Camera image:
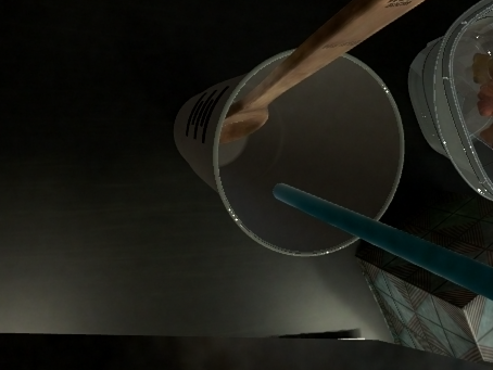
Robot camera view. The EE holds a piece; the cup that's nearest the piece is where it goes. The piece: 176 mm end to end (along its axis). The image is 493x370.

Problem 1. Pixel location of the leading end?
[279, 190]

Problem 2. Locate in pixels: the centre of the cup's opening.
[316, 152]

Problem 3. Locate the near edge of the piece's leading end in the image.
[272, 188]

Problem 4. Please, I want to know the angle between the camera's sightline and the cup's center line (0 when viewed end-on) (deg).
28 degrees

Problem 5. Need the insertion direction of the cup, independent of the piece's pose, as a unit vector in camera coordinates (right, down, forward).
[-0.40, -0.03, 0.91]

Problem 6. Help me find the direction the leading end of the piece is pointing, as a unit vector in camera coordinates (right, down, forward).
[-0.41, -0.04, 0.91]

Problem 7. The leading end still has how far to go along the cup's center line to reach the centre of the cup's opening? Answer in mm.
9.7 mm

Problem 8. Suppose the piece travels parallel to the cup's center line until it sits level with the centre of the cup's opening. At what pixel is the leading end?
[271, 187]

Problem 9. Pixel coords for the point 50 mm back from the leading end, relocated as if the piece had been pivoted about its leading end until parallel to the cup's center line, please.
[336, 213]

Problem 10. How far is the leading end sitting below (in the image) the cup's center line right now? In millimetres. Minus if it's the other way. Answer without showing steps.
+21.2

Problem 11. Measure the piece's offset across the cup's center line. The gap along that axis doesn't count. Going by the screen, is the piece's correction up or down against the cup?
The correction is up on the screen.

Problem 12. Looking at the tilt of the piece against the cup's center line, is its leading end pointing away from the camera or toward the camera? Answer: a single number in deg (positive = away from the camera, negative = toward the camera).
-1

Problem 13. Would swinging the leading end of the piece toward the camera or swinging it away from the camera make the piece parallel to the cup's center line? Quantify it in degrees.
away, 1 degree

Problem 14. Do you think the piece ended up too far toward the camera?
Yes

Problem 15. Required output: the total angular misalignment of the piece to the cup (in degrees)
1 degree
